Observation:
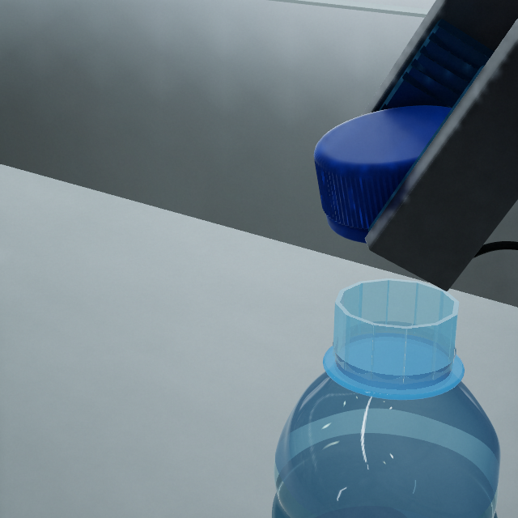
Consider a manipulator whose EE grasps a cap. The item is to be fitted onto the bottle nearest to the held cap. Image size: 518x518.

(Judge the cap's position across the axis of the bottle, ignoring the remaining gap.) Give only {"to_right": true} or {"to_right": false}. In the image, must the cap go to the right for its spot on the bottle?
{"to_right": false}
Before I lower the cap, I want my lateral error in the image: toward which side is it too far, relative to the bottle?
The right.
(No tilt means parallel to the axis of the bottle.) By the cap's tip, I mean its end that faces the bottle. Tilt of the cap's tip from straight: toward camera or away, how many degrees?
Away, 7°
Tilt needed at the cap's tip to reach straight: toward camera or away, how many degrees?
Toward, 7°
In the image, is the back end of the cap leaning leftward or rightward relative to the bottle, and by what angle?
Leftward, 11°
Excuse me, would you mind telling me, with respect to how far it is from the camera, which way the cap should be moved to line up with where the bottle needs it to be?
Farther from the camera
